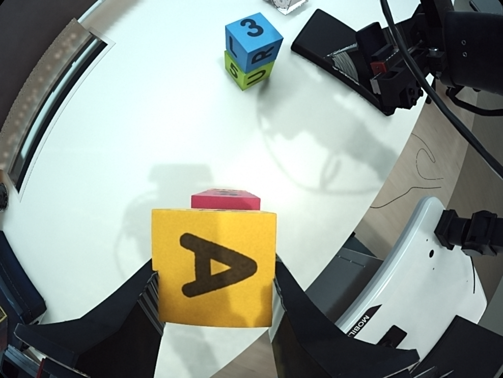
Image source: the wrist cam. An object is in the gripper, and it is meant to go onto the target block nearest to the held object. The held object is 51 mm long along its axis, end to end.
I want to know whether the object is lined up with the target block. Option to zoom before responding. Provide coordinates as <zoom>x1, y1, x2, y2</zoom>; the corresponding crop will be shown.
<zoom>110, 150, 300, 340</zoom>
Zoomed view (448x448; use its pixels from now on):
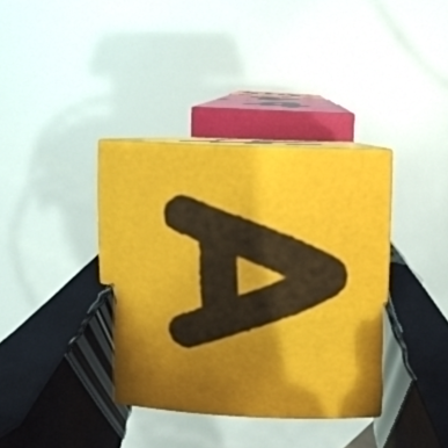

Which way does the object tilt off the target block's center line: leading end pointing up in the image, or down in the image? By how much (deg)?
down, 6 degrees

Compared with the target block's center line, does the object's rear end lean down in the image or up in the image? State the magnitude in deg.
up, 6 degrees

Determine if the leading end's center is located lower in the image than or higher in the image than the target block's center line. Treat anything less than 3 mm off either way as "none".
lower

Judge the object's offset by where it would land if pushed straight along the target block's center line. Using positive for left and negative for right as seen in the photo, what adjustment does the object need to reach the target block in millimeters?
-1 mm

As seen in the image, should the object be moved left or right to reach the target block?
Right

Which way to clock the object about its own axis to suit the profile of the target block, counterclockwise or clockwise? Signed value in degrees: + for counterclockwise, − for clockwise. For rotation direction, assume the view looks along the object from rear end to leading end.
-1

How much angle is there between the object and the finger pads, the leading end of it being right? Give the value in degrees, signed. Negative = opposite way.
0

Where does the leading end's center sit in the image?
x=261, y=233

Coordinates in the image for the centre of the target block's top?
x=270, y=191

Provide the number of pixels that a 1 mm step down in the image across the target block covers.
3.2

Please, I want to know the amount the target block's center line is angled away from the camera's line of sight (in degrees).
13 degrees

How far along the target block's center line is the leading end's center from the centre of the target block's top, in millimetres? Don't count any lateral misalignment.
Hard to tell from nearly end-on: probably 12 to 29 mm. A side view would settle it.

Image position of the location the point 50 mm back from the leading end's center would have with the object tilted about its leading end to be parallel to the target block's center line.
x=246, y=322

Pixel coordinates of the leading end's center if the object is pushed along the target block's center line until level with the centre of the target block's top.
x=265, y=209

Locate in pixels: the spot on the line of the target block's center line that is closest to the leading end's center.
x=266, y=212
